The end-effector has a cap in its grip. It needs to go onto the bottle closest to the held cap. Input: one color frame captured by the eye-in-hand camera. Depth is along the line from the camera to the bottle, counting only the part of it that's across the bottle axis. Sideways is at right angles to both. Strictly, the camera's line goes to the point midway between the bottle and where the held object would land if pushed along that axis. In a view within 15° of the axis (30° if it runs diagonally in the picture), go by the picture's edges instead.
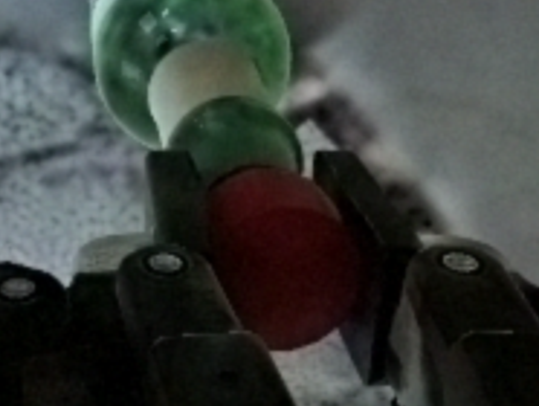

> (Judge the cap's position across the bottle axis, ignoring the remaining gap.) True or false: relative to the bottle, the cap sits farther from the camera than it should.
False
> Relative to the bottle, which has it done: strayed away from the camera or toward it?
toward
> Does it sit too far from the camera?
No.
